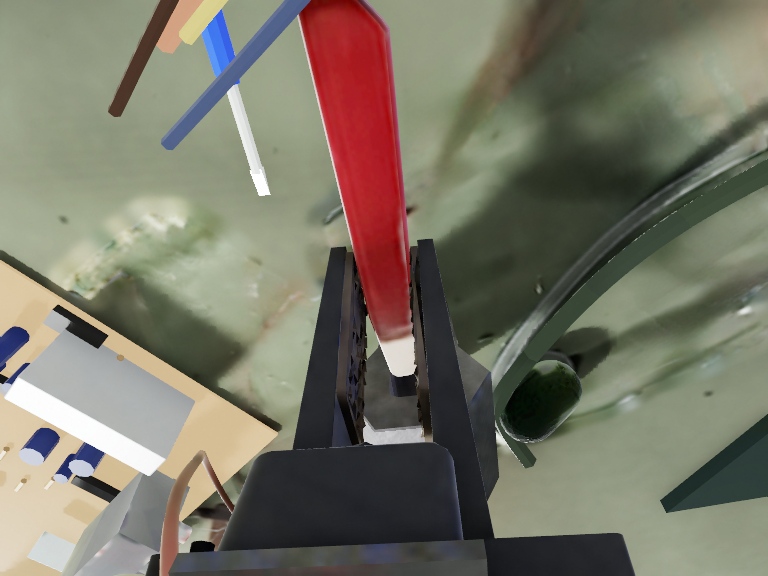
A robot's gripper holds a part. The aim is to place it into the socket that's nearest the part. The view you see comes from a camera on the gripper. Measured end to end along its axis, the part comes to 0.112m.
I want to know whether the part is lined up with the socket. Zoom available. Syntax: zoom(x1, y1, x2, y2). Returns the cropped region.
zoom(240, 190, 510, 460)
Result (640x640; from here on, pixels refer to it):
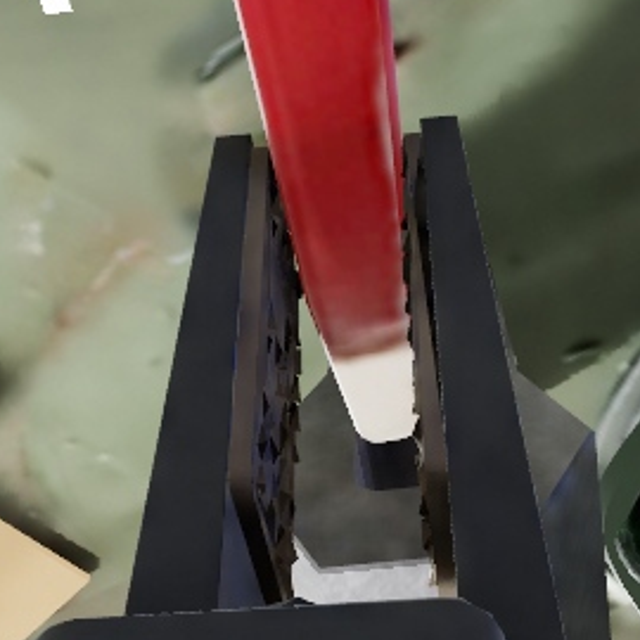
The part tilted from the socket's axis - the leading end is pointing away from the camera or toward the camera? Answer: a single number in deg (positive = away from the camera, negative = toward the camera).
+1
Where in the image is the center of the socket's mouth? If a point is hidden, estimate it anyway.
(413, 448)
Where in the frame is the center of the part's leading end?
(390, 416)
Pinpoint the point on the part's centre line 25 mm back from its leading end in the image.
(359, 253)
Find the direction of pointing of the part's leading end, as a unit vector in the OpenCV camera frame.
[0.17, 0.85, 0.50]
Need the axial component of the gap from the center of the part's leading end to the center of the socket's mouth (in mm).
6.0 mm
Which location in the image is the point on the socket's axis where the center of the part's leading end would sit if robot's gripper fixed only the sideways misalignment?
(407, 412)
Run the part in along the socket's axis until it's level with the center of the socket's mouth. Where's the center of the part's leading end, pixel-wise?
(396, 452)
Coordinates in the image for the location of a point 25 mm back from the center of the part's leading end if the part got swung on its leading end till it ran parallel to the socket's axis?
(360, 251)
